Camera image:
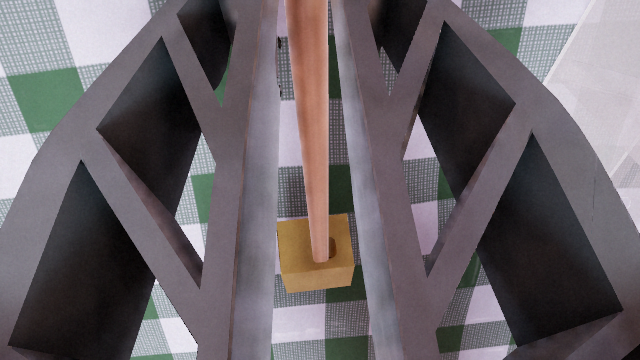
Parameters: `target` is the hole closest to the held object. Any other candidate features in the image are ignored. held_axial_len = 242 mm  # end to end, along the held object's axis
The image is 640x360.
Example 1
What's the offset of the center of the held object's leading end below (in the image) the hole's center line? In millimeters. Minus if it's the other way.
3.7
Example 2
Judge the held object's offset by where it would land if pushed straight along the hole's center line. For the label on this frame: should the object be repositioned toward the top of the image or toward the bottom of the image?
Top
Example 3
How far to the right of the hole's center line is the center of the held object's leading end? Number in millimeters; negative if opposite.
-1.8
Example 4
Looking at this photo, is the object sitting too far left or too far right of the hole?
It's sitting too far left.
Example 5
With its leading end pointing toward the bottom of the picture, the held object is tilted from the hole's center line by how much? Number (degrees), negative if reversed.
0
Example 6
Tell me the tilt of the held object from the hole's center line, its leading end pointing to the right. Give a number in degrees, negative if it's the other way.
0
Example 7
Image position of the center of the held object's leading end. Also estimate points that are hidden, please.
[320, 255]
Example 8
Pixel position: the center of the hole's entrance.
[325, 248]
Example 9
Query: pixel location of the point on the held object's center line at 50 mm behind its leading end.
[318, 214]
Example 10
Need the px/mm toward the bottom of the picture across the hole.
2.5
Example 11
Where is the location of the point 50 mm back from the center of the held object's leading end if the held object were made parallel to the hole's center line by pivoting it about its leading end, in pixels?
[318, 214]
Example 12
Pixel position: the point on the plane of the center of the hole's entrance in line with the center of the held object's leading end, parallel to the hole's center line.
[320, 257]
